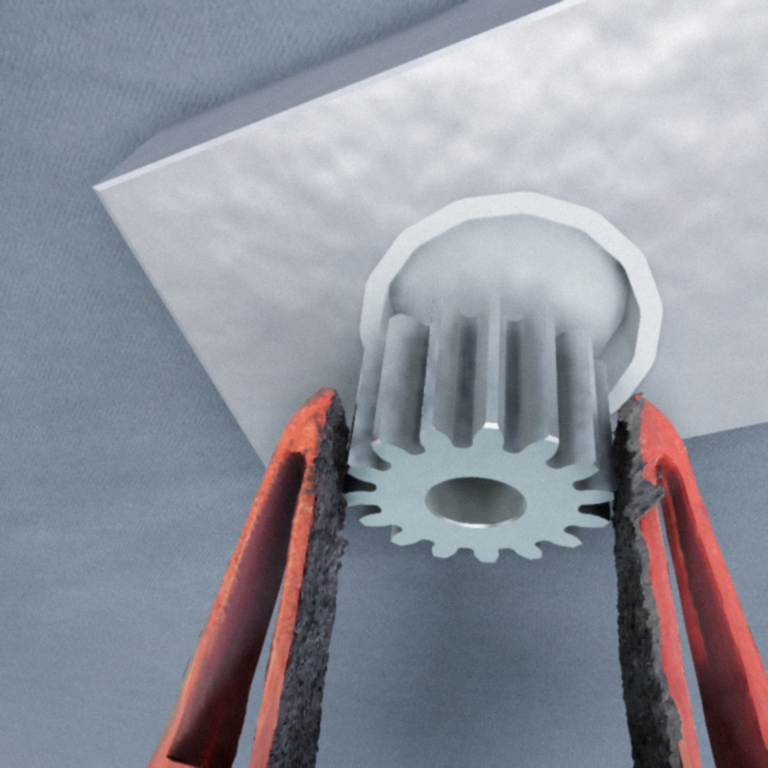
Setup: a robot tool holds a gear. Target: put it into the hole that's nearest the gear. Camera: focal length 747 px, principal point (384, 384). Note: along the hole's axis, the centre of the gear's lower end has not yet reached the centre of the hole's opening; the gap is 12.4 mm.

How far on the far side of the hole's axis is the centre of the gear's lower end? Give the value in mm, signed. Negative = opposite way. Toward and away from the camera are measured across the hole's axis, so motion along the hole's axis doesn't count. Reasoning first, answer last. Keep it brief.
Leading end at (480, 377), hole at (506, 334)
Gap along the axis ≈ 12.4 mm
Pushed straight in, it lands at (482, 340)
Its miss has a component of 6.0 px away from the camera
Scale that way ≈ 4.5 px/mm
Offset = 6.0 / 4.5 = 1.3 mm
=> 1.3

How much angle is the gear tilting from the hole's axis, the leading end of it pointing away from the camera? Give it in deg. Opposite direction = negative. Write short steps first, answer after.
If it were straight, the gear would be seen about 35° from end-on
It's seen about 51° from end-on
Its back end leans 51 - 35 = 16° away from the camera, so its leading end points towards the camera
=> -16
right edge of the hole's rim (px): (639, 334)
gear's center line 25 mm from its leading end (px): (475, 502)
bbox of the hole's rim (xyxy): [379, 214, 639, 433]
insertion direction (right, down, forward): [0.12, -0.58, 0.81]
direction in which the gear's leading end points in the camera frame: [0.11, -0.78, 0.61]
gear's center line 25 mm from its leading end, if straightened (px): (477, 473)
